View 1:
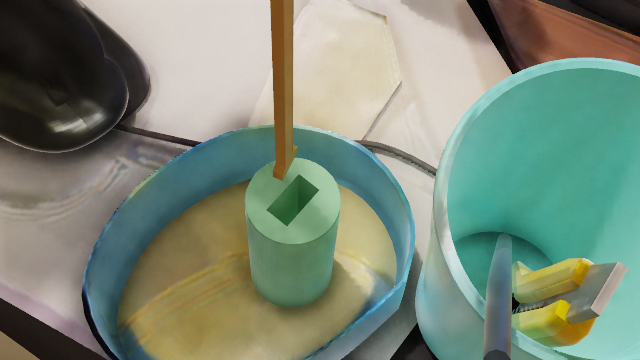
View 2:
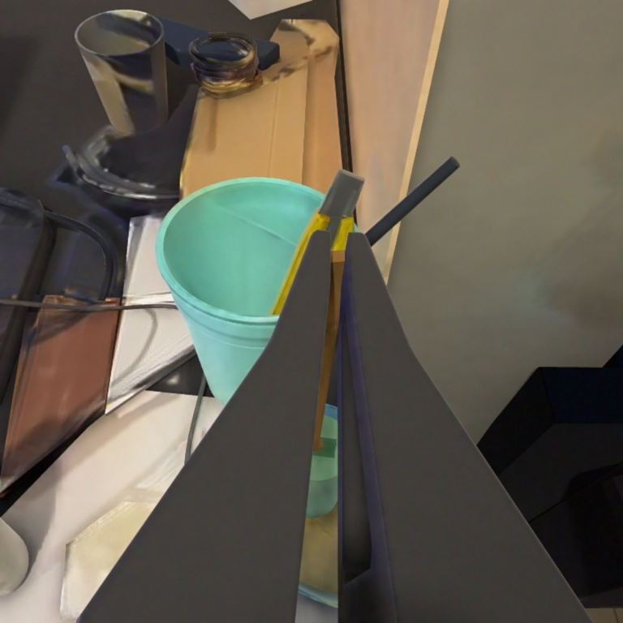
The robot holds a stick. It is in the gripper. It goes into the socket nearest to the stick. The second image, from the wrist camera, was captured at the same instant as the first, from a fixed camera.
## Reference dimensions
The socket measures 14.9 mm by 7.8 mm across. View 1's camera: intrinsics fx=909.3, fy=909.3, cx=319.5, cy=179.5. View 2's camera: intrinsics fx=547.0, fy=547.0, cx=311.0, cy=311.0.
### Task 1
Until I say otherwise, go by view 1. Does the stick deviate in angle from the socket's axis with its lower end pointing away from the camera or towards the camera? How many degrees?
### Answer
0.4° towards

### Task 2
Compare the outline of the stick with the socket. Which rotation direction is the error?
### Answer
Counterclockwise

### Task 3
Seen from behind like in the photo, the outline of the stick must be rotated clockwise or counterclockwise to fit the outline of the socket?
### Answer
clockwise

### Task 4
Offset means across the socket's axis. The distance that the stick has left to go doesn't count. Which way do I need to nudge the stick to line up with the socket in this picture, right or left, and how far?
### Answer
Right, 2.4 mm

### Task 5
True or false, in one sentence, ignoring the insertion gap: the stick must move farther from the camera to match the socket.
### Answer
False, it must not move farther from the camera.

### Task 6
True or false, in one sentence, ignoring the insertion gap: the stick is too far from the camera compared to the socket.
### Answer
True, it is too far from the camera.
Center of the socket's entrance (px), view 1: [292, 199]
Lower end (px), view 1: [285, 164]
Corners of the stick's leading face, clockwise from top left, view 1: [287, 148], [297, 152], [282, 181], [272, 177]
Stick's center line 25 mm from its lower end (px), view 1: [284, 119]
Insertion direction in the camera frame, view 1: [-0.04, 0.43, 0.90]
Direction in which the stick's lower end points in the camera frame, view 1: [-0.03, 0.44, 0.90]
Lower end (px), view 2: [309, 448]
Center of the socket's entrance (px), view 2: [317, 446]
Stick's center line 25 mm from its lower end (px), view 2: [312, 422]
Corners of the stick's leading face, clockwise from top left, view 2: [296, 445], [322, 442], [323, 450], [297, 453]
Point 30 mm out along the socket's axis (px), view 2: [321, 416]
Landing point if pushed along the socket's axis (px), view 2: [308, 458]
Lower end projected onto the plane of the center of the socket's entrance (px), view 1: [285, 182]

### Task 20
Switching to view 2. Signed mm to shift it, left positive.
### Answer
-2.8 mm

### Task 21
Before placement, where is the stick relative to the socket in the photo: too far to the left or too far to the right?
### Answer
It's too far to the left.
